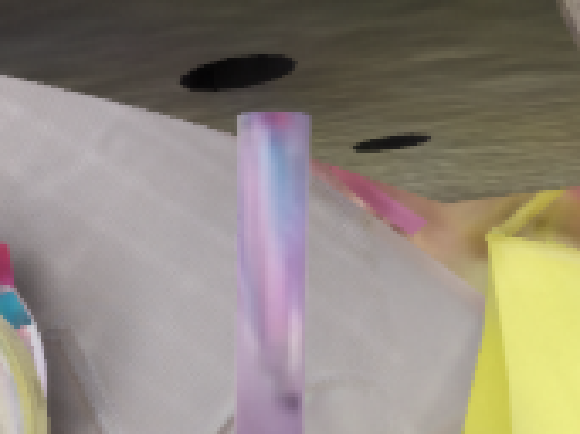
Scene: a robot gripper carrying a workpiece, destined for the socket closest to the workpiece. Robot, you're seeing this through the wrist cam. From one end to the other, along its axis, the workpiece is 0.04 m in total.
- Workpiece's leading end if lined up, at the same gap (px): [242, 106]

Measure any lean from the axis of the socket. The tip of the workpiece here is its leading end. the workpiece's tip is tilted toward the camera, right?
yes

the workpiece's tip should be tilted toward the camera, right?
no
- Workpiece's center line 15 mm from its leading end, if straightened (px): [300, 289]
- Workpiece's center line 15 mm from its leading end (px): [271, 291]

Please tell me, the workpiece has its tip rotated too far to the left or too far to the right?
Too far to the right.

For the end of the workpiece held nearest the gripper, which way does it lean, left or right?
left
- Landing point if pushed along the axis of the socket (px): [269, 83]
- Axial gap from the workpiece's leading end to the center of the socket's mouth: 3 mm
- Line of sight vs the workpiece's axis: 81.7°
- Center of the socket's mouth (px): [237, 73]
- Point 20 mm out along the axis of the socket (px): [274, 318]

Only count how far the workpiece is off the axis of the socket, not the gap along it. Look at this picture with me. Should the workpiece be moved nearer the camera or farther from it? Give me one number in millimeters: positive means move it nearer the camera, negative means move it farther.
+4 mm
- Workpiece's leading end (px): [274, 114]
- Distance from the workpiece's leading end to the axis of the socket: 5 mm
